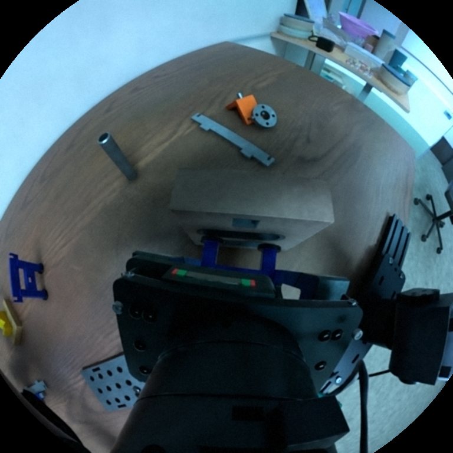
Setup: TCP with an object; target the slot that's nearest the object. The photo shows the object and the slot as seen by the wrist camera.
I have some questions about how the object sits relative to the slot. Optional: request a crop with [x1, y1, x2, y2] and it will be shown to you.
[170, 150, 360, 340]
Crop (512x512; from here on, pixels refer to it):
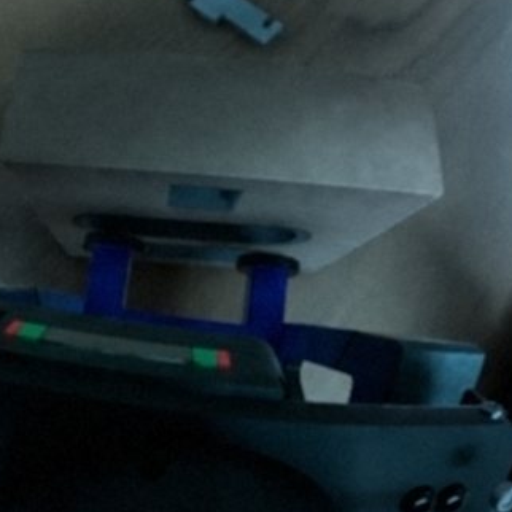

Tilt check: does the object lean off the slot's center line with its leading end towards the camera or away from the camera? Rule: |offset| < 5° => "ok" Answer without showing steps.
ok

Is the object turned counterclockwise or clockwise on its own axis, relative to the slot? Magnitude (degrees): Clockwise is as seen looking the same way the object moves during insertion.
0°

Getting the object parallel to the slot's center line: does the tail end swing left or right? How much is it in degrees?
right, 4°

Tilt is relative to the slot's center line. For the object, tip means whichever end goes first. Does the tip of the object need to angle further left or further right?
Further left

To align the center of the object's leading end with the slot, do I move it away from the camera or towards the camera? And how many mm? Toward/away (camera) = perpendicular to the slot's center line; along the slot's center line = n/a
Can't tell exactly from this view: probably between 4.0 mm away and 14.0 mm away. I'd look again from closer, or from another side.

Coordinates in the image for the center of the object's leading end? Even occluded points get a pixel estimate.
(192, 250)

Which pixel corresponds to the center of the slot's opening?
(192, 230)

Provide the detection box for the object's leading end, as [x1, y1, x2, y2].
[83, 231, 299, 267]

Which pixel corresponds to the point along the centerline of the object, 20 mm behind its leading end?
(184, 310)

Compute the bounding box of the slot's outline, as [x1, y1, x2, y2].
[87, 215, 296, 243]

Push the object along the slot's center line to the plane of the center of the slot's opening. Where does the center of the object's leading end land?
(193, 221)
